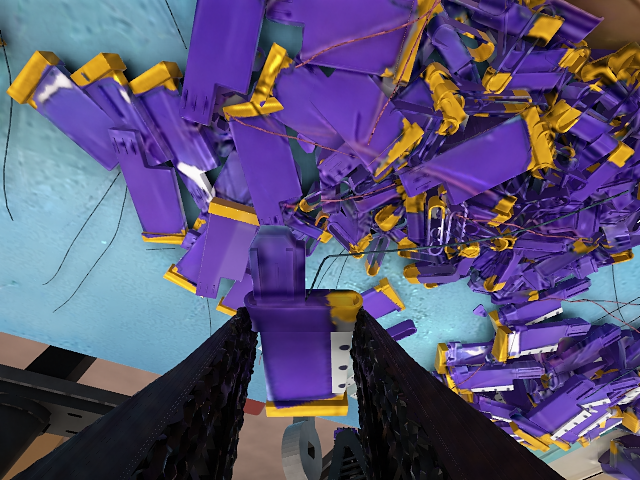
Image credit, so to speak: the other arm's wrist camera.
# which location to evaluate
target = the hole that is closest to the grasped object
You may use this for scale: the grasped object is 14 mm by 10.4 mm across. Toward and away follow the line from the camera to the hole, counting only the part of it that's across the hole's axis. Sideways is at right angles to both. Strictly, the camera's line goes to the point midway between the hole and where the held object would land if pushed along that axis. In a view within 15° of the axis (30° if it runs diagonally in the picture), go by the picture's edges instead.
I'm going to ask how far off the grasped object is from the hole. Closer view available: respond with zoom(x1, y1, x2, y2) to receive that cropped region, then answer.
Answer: zoom(270, 380, 370, 480)
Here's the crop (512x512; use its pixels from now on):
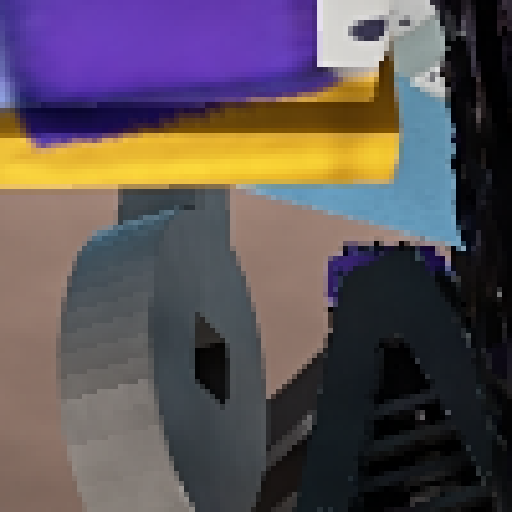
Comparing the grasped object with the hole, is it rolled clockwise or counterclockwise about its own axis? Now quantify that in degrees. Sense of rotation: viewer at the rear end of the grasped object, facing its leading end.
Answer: 3° counterclockwise
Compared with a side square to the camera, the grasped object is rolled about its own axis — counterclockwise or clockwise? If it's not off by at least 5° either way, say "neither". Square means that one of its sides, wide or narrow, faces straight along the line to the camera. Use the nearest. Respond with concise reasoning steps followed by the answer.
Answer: Across its leading end, its midline runs from [329, 307] to [332, 265]
Square to the camera, that would run from [331, 308] to [331, 263]
So it's rolled about 19° clockwise
Answer: clockwise
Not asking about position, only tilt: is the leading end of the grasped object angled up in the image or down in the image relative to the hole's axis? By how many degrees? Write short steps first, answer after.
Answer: Leading end at [331, 286]
10 mm back along its center line: [381, 287]
If it were straight, that would be at [377, 273]
The difference has a component of 14.5 px down in the image
At about 6.42 px/mm, that's 14.5 / 6.42 = 2.3 mm
Its rear end leans asin(2.3 / 10) = 13° that way, so its leading end points up in the image
Answer: 13° up
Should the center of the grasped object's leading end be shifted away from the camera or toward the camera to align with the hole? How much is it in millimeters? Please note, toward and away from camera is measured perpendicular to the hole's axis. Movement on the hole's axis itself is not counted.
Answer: Can't tell exactly from this view: probably between 8.0 mm toward and 2.0 mm away. A closer look or another angle would help.
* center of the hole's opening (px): [211, 359]
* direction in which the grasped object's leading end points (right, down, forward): [-0.95, 0.16, 0.26]
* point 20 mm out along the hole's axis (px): [303, 336]
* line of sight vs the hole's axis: 65°
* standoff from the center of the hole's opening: 26.2 mm
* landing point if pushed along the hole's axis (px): [212, 317]
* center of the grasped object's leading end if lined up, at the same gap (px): [333, 328]
